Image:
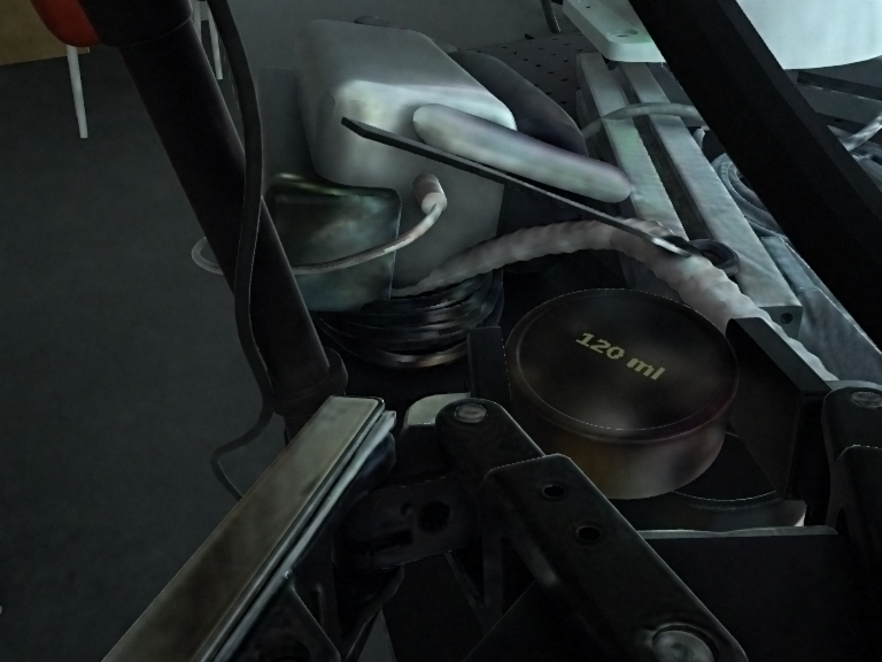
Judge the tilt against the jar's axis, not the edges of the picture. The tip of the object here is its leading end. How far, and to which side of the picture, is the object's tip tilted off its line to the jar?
4° to the left

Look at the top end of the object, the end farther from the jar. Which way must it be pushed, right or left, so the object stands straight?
Left

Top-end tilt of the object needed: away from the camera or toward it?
The top end needs tilting 4° away from the camera.

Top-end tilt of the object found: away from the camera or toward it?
The top end is tilted 4° toward the camera.

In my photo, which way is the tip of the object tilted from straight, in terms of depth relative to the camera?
Away from the camera

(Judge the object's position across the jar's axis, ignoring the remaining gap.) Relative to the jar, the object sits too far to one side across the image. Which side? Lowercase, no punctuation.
left

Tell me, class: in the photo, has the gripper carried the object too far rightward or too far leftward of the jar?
It has carried it too far leftward.
